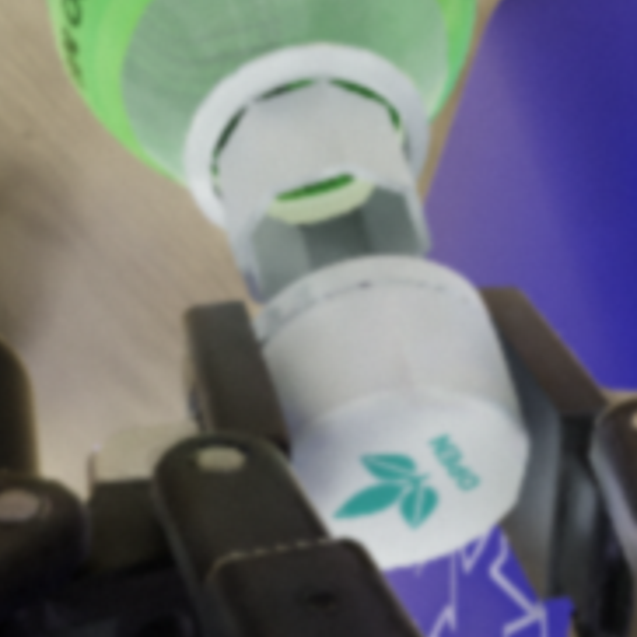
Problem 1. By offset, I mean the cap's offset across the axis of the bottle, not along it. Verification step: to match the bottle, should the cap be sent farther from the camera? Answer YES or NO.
NO
